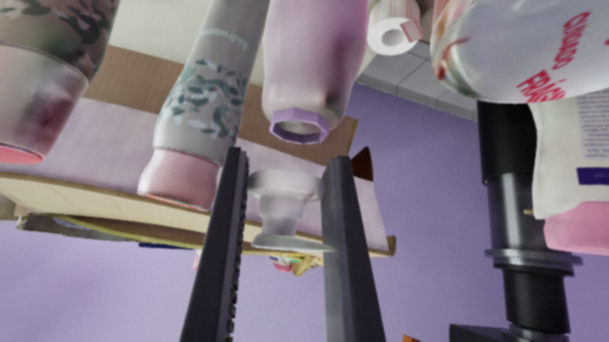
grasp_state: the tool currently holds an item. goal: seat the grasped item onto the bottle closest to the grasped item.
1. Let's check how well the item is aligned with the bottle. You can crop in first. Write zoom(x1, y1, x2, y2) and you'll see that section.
zoom(150, 90, 390, 330)
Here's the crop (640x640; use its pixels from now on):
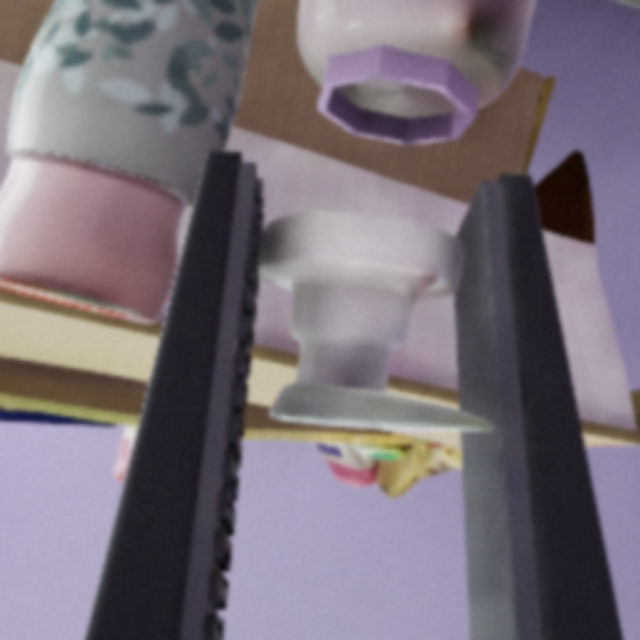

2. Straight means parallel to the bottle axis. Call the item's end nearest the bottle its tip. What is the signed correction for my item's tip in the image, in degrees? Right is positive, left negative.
3°

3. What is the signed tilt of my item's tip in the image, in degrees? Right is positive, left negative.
-3°

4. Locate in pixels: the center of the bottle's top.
[395, 114]

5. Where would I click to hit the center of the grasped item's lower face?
[365, 237]

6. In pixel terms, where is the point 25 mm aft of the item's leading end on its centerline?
[349, 403]

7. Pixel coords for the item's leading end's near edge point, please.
[369, 208]

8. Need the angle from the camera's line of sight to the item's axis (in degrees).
75°

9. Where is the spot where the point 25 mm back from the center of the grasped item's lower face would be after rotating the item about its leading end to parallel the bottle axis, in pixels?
[340, 402]

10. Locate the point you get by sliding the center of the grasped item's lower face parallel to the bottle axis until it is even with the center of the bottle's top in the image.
[384, 113]

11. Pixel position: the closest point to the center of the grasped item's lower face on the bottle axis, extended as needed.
[376, 238]
